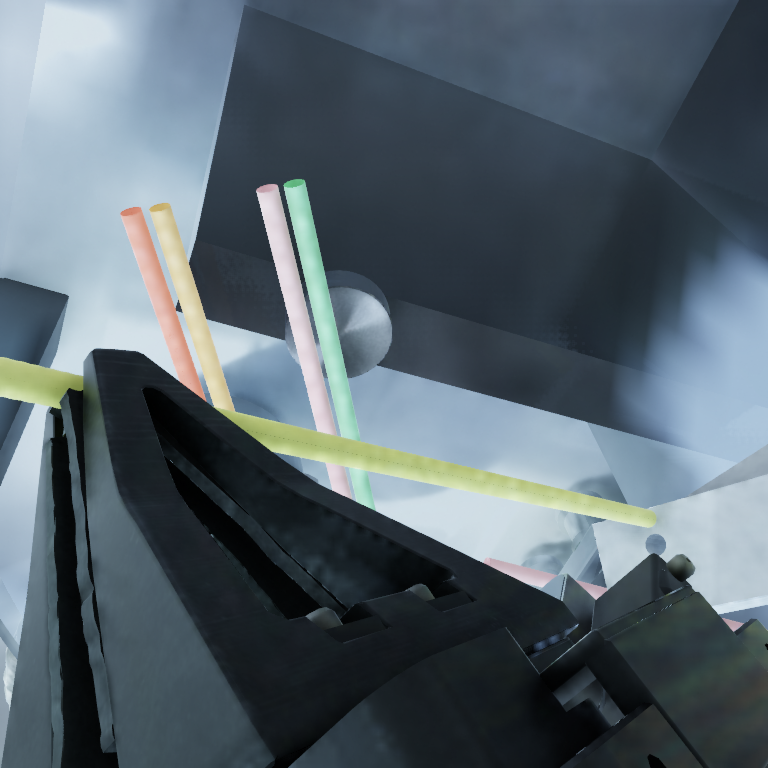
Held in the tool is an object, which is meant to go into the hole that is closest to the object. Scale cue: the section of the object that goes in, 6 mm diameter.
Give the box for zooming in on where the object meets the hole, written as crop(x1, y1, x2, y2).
crop(590, 450, 700, 560)
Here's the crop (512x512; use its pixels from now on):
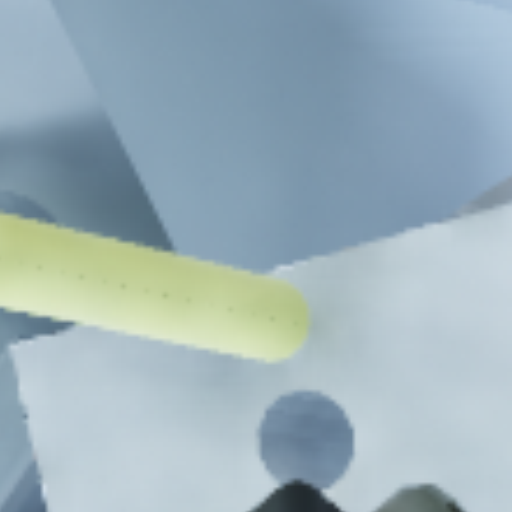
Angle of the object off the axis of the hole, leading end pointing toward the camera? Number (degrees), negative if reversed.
0.4
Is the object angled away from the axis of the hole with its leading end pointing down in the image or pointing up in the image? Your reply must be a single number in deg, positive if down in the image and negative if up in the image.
0.9
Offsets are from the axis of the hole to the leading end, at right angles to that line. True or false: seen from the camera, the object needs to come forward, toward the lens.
True
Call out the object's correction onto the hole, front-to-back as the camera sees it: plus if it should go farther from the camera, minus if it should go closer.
-2 mm
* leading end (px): (270, 319)
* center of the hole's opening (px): (305, 441)
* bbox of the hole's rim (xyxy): [258, 389, 354, 493]
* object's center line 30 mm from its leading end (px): (65, 274)
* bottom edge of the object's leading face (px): (264, 361)
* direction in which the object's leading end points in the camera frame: [0.67, 0.21, 0.71]
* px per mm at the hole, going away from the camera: 13.5
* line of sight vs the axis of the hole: 24.6 degrees
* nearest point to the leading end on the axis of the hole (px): (278, 437)
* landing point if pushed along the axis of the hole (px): (297, 324)
